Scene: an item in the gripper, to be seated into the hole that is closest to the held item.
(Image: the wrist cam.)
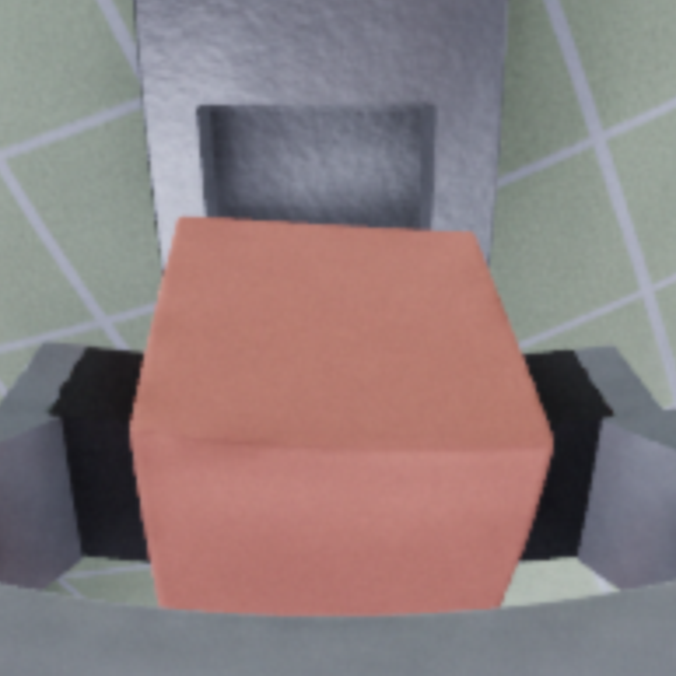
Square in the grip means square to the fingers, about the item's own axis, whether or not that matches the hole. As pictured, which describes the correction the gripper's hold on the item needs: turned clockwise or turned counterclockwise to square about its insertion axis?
It needs to be turned counterclockwise.

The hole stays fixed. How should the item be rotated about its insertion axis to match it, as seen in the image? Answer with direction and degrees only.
counterclockwise 4 degrees

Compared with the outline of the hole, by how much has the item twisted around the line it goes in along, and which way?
Clockwise, 4°.

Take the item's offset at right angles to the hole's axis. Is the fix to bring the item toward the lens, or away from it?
Away from the lens, 2 mm.
